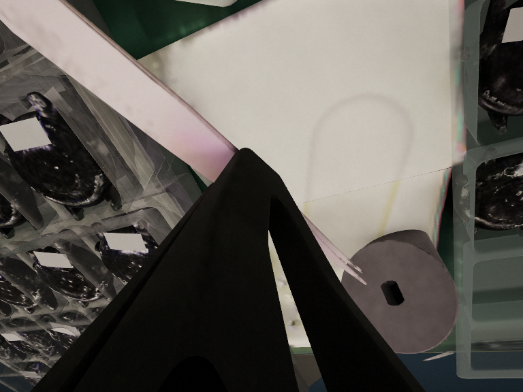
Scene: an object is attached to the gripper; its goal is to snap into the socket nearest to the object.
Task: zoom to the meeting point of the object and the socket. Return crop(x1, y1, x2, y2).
crop(320, 220, 440, 340)
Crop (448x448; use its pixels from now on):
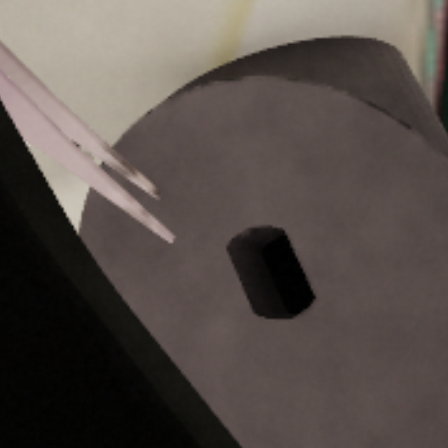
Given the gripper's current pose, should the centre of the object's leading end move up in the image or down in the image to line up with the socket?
down
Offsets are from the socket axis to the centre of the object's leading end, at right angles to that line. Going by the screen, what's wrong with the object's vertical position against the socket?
It's high
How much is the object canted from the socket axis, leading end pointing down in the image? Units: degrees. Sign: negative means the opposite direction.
+19
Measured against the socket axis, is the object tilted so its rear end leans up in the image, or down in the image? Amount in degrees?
up, 19°
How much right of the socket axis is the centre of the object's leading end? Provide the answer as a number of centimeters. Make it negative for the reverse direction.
-0.6
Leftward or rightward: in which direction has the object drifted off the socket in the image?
Leftward
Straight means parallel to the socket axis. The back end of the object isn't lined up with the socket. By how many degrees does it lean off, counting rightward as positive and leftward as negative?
-9°
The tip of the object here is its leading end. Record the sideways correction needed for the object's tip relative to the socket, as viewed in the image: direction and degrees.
Left, 9°
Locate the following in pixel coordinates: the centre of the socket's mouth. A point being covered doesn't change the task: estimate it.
(269, 272)
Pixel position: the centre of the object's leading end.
(164, 216)
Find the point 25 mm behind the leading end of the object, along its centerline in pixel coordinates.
(32, 111)
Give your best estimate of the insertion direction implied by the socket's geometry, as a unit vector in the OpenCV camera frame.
[0.59, 0.29, 0.76]
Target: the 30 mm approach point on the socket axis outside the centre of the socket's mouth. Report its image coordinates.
(196, 266)
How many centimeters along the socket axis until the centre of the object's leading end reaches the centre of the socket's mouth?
Unclear when looking along the axis: probably 0.4 to 1.8 cm. A look from the side would settle it.
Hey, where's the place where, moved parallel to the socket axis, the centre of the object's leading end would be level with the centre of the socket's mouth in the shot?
(205, 224)
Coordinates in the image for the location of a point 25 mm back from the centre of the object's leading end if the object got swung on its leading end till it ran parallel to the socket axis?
(77, 198)
